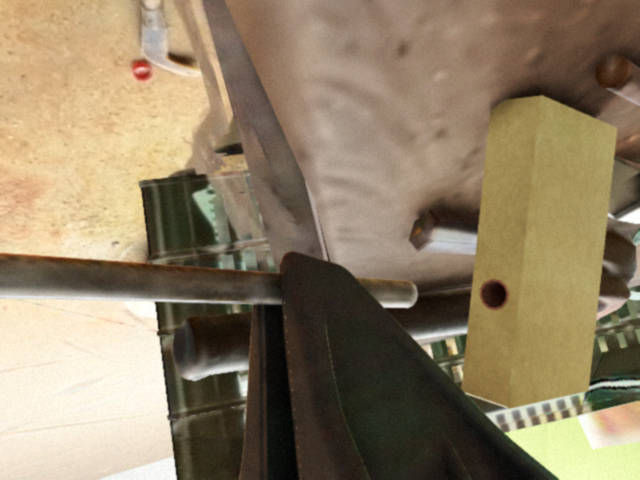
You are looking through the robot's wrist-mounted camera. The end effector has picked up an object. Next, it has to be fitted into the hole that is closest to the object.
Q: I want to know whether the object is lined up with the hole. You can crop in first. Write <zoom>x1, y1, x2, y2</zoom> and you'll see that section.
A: <zoom>390, 160, 600, 370</zoom>
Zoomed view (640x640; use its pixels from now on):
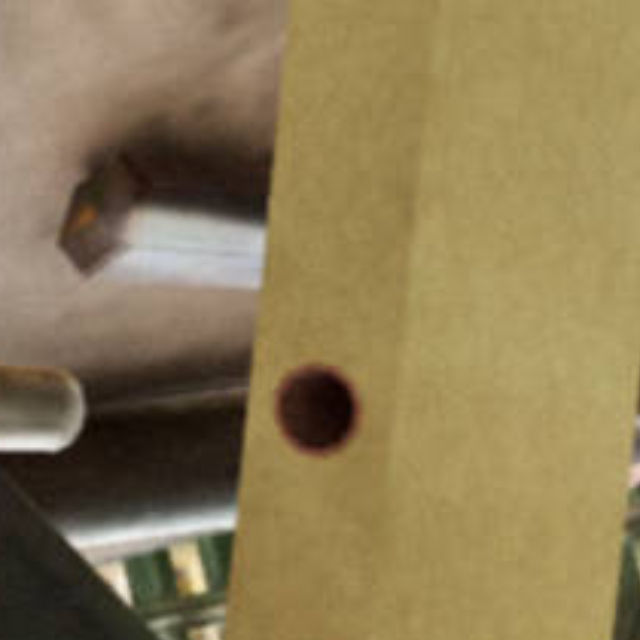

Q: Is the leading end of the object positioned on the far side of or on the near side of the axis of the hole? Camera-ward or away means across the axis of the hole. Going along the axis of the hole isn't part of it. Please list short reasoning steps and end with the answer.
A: Leading end at (51, 409), hole at (316, 408)
Gap along the axis ≈ 32.8 mm
Pushed straight in, it lands at (336, 410)
Its miss has a component of 20.5 px to the near side
Scale that way ≈ 11.35 px/mm
Offset = 20.5 / 11.35 = 1.8 mm
Final answer: near side

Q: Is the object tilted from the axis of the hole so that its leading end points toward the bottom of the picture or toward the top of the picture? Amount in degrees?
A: down, 2 deg
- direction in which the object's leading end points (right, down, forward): [0.78, 0.09, 0.62]
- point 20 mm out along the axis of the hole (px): (153, 407)
